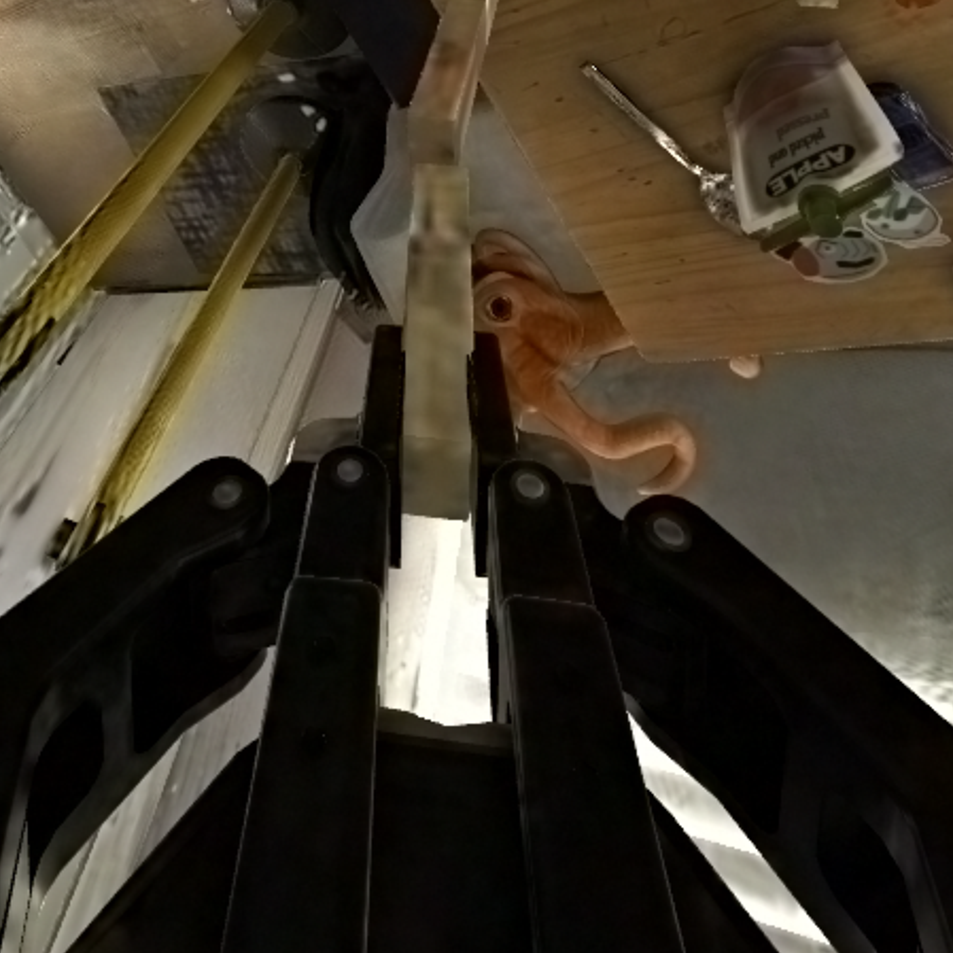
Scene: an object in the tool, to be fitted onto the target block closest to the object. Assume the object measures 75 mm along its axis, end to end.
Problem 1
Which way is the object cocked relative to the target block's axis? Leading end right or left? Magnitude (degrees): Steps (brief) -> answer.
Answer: Leading end at (438, 198)
50 mm back along its center line: (436, 357)
If it were straight, that would be at (396, 360)
The difference has a component of 37.6 px right
At about 4.59 px/mm, that's 37.6 / 4.59 = 8.2 mm
Its rear end leans asin(8.2 / 50) = 9° that way, so its leading end points left
Answer: Left, 9 deg
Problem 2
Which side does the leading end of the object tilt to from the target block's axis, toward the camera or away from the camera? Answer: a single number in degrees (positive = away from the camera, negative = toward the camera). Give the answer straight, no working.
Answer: 6
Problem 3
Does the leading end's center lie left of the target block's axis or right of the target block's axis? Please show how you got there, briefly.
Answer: Leading end at (438, 198), target block at (430, 148)
Gap along the axis ≈ 19.1 mm
Pushed straight on, it lands at (450, 153)
Its miss has a component of 20.0 px right
Scale that way ≈ 3.26 px/mm
Offset = 20.0 / 3.26 = 6.1 mm
Answer: Right
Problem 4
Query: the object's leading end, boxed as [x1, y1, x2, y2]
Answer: [411, 161, 467, 233]
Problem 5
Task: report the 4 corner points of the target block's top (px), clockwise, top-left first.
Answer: (405, 113), (454, 120), (455, 182), (408, 175)
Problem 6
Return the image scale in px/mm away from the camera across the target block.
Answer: 2.4
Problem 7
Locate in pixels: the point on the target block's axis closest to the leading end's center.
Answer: (417, 193)
